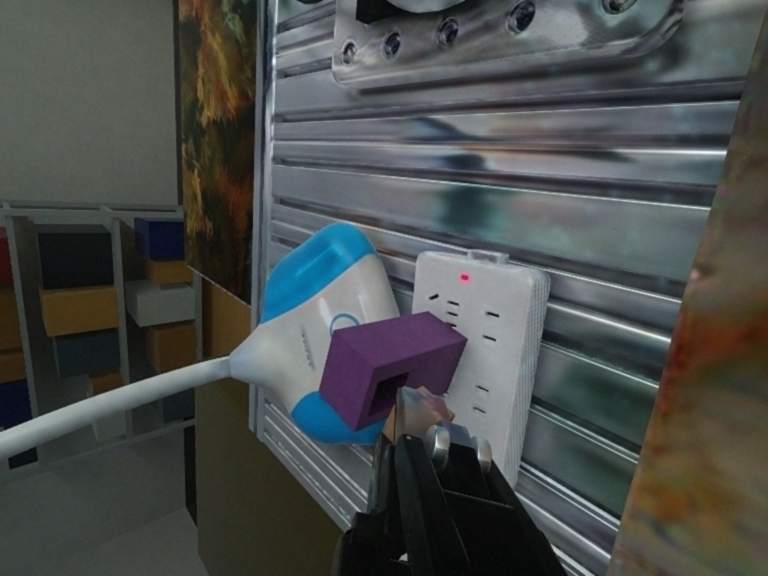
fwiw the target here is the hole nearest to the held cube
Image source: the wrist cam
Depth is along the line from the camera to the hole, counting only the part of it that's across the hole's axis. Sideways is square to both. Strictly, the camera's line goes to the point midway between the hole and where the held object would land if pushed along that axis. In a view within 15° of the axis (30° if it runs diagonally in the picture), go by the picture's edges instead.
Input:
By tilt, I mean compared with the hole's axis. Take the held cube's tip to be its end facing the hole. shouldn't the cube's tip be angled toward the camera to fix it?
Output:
no
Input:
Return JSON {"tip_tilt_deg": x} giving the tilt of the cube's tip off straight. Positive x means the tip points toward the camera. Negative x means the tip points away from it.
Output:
{"tip_tilt_deg": 8}
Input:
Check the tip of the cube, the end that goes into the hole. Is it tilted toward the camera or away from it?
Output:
Toward the camera
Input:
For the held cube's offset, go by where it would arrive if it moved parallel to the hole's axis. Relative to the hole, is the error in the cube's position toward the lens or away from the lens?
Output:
Toward the lens
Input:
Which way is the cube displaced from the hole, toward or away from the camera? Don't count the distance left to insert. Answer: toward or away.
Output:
toward
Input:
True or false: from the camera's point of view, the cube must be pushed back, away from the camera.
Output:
True
